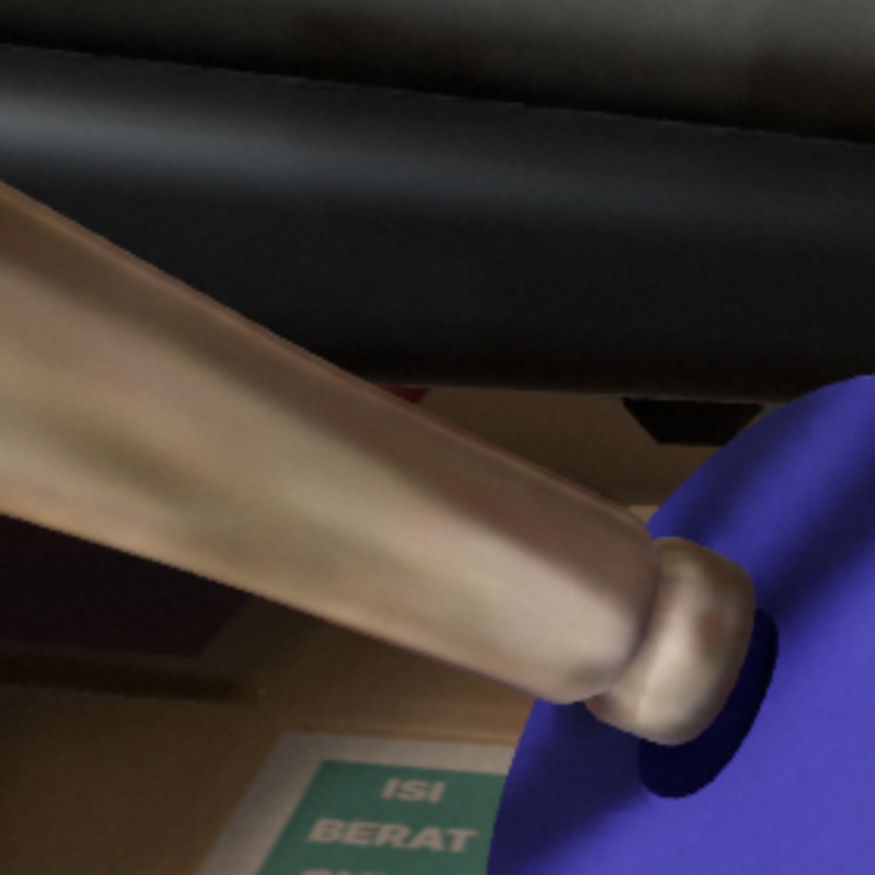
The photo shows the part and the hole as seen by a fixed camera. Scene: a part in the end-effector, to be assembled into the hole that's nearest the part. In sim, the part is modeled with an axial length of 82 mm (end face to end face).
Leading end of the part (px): [696, 653]
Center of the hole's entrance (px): [705, 700]
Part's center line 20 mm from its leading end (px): [458, 551]
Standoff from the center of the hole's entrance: 3 mm
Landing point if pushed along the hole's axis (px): [726, 670]
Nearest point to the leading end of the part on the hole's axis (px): [675, 683]
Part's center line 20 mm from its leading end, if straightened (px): [467, 516]
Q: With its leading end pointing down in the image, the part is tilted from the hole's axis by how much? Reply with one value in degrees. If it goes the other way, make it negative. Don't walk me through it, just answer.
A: -6.5
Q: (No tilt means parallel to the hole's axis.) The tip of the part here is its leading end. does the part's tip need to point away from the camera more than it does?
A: no
